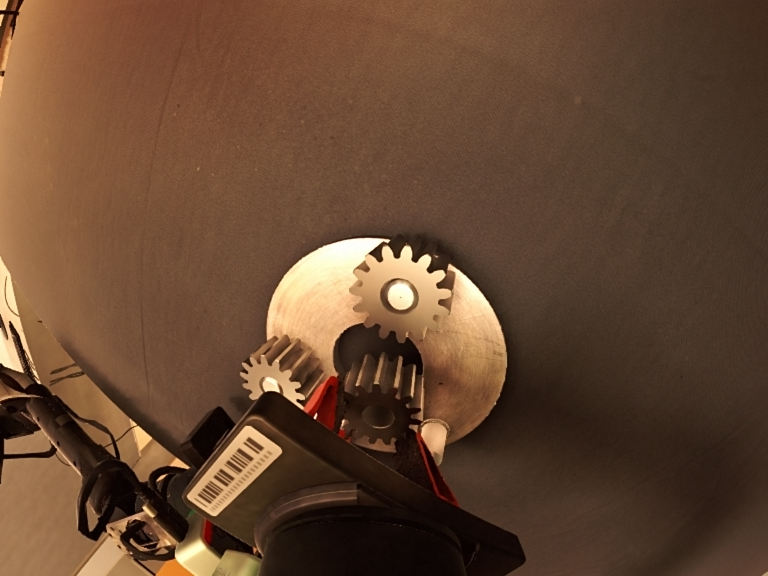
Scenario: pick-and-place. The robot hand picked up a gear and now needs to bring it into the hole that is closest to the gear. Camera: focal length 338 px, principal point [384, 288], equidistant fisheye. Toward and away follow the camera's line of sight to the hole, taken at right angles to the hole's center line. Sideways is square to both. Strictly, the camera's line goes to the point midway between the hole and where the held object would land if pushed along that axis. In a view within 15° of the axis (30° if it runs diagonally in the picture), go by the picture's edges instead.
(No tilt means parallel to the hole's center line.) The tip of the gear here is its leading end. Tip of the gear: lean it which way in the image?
Right
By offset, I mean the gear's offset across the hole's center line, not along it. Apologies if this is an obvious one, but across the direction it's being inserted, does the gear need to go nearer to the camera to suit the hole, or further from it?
nearer
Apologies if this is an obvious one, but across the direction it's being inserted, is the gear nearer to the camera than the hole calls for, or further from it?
further
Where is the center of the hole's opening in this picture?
[376, 365]
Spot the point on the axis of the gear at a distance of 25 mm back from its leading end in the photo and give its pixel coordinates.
[378, 416]
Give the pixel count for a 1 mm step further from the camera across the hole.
1.5
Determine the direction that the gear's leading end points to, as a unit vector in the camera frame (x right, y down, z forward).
[0.13, -0.38, 0.92]
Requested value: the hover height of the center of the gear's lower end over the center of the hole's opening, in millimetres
4.9 mm
